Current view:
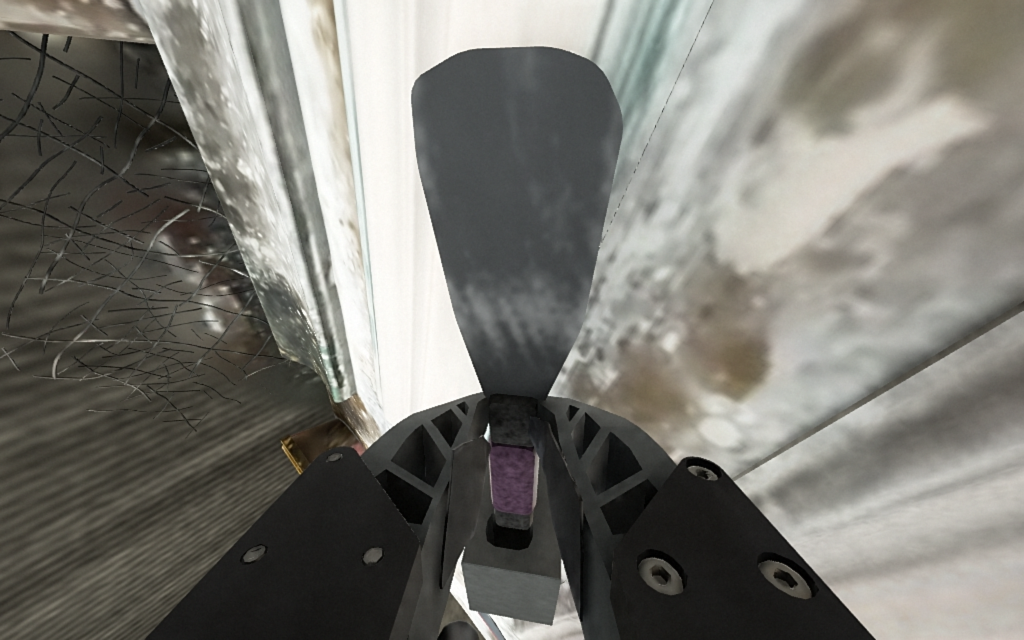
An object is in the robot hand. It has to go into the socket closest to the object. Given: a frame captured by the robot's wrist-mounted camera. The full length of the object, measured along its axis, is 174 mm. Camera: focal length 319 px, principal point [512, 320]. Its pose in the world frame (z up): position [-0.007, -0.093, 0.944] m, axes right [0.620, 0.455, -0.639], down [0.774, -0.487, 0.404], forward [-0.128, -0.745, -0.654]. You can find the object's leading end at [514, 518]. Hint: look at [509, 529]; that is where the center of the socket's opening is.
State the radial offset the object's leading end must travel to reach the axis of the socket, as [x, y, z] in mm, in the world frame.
[0.9, 0.7, 4.8]
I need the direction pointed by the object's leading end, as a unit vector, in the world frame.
[0.59, -0.81, 0.00]
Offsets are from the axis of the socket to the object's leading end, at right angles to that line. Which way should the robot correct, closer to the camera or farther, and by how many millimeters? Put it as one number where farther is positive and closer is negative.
-4.4 mm
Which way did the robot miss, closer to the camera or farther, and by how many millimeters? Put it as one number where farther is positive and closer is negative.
+4.4 mm
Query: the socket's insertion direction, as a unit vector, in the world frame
[0.59, -0.81, 0.00]
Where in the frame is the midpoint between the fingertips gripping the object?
[515, 413]
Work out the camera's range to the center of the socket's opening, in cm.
17.9 cm
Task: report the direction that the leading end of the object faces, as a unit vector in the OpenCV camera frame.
[0.00, 0.85, 0.53]
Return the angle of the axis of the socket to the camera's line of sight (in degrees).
25°
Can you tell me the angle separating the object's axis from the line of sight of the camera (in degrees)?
26°
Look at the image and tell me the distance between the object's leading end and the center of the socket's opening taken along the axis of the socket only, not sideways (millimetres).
1.0 mm
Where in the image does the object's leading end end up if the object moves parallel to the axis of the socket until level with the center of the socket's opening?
[514, 519]
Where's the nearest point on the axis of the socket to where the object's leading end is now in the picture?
[509, 528]
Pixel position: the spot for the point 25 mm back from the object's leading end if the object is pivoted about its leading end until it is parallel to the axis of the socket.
[514, 488]
